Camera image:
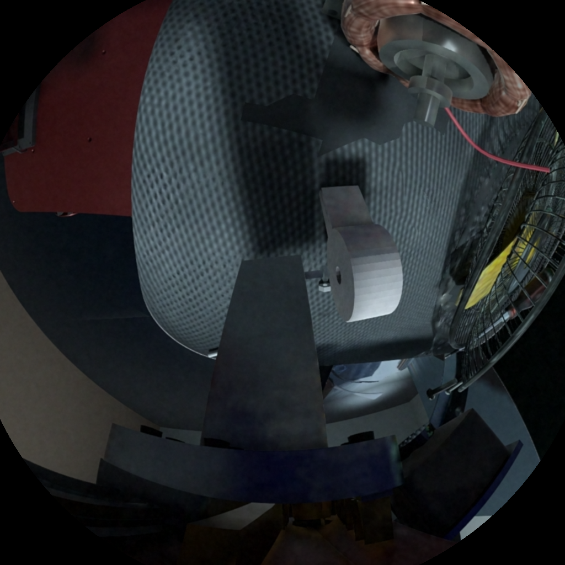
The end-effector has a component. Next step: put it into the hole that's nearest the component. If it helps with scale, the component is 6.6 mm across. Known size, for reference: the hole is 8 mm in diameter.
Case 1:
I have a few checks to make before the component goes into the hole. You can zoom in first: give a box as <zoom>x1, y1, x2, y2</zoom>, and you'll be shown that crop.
<zoom>270, 210, 370, 310</zoom>
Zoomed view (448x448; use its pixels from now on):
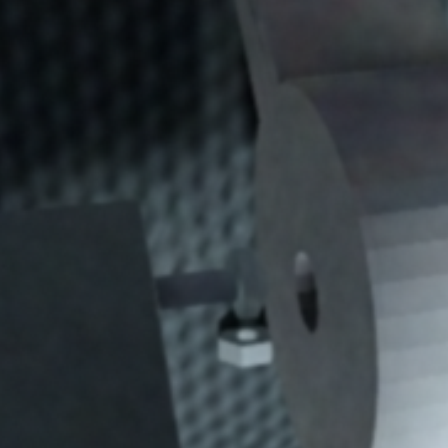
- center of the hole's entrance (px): (306, 292)
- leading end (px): (263, 280)
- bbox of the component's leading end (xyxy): [255, 245, 272, 315]
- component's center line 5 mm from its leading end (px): (210, 286)
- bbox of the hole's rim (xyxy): [295, 252, 318, 333]
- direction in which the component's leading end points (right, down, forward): [0.99, -0.12, -0.01]
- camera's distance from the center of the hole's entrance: 9.4 cm
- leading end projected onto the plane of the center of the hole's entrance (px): (311, 273)
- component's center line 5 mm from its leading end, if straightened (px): (211, 288)
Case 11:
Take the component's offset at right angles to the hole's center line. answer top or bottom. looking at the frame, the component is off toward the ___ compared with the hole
top
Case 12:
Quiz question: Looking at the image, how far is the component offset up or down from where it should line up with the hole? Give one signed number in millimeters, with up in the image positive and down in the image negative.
+1.7 mm
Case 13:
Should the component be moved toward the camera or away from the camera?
away from the camera
